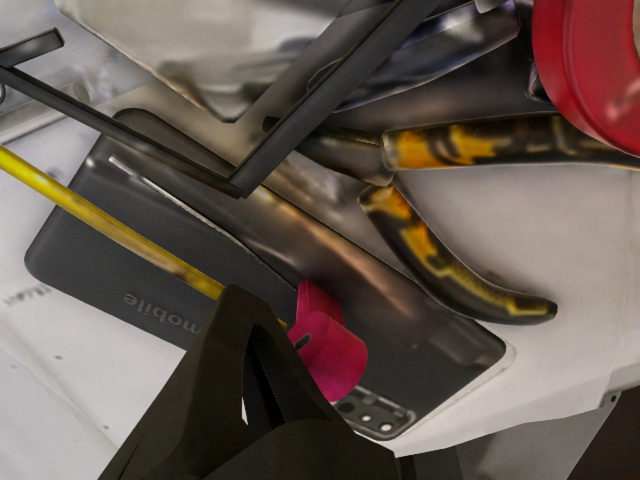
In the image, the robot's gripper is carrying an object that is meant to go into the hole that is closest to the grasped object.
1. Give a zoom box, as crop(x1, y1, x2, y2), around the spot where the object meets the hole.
crop(240, 290, 340, 390)
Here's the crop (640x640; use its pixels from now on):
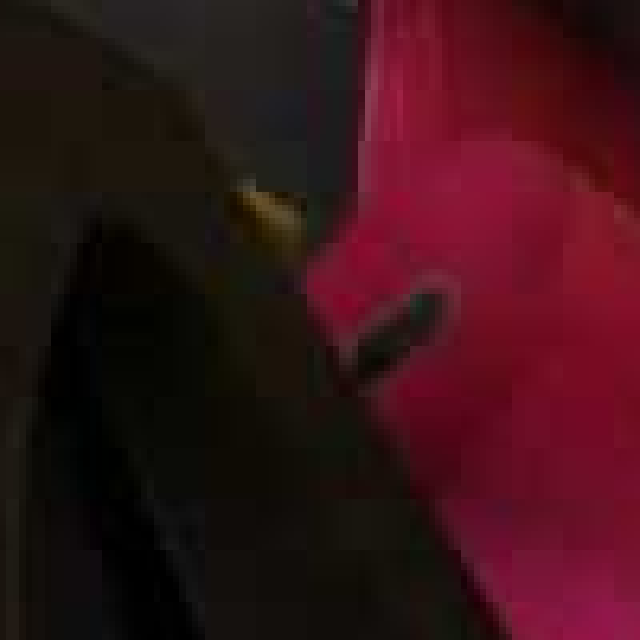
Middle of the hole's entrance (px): [398, 337]
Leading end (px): [267, 257]
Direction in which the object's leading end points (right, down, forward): [0.71, 0.53, 0.47]

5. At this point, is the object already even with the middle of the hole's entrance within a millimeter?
No
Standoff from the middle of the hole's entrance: 8.2 mm
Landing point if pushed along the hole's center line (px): [394, 343]
